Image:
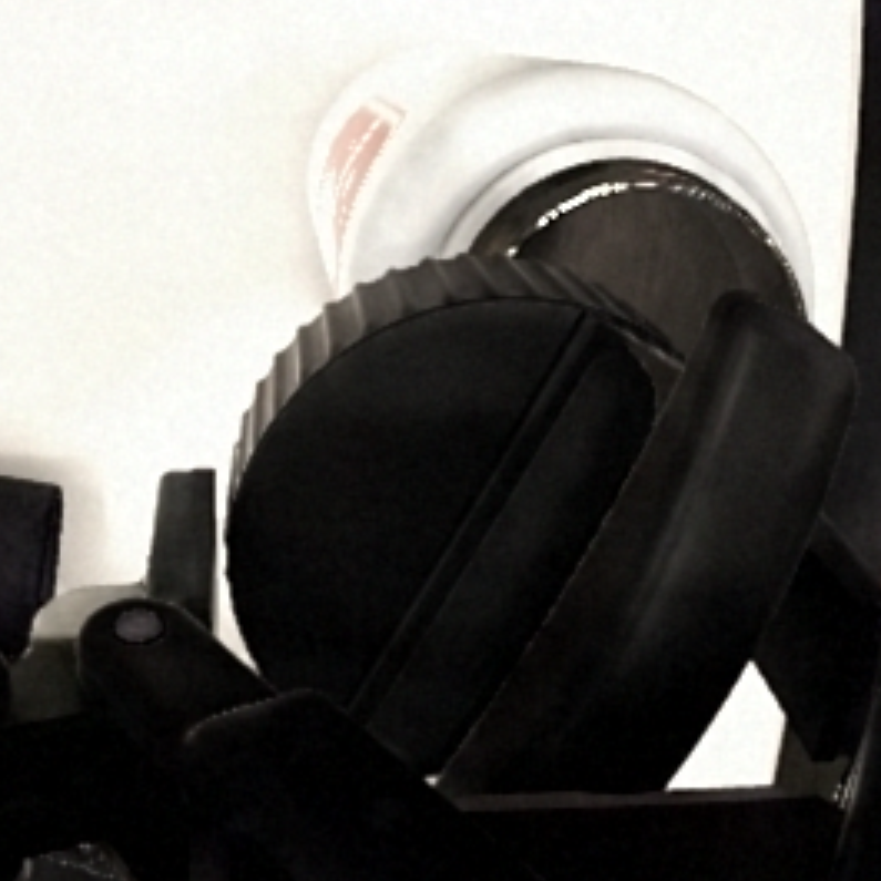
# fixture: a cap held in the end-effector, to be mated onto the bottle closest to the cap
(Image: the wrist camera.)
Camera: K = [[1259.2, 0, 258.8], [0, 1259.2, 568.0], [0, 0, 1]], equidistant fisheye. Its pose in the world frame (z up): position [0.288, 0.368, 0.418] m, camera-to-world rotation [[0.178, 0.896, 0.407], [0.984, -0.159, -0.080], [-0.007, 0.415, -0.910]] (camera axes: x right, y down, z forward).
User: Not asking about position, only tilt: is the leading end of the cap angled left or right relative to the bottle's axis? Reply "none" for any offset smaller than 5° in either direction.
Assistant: none
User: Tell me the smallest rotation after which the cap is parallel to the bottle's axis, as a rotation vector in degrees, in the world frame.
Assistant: [1, -4, 0]
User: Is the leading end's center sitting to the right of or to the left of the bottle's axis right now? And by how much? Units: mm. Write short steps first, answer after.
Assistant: Leading end at (470, 486), bottle at (645, 358)
Gap along the axis ≈ 23.0 mm
Pushed straight on, it lands at (449, 434)
Its miss has a component of 190.2 px left
Scale that way ≈ 6.14 px/mm
Offset = 190.2 / 6.14 = 31.0 mm
Final answer: Left, 31.0 mm
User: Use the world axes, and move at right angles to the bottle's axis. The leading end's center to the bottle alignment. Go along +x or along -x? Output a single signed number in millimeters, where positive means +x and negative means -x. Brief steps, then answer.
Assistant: Move right ≈ 31.0 mm, along [0.18, 0.98, 0.00]
Move toward the bottom of the picture ≈ -13.3 mm, along [0.98, -0.18, 0.00]
x: 31.0 × 0.18 + -13.3 × 0.98 = -7.5 mm
Final answer: -7.5
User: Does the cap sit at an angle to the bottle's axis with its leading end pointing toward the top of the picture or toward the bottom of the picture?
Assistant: Up
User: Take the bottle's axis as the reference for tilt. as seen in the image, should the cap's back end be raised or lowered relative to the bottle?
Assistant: it should be raised.
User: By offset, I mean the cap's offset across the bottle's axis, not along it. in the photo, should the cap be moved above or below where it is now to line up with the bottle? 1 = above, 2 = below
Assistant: 1
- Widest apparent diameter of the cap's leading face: 477 px
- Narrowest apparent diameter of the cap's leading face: 429 px
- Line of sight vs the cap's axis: 27°
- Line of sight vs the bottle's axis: 22°
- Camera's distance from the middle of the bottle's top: 20.3 cm
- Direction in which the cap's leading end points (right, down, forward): [-0.02, -0.48, 0.88]
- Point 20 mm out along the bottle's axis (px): (683, 395)
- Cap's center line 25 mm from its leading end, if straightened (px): (500, 559)
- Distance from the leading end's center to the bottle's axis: 33.7 mm
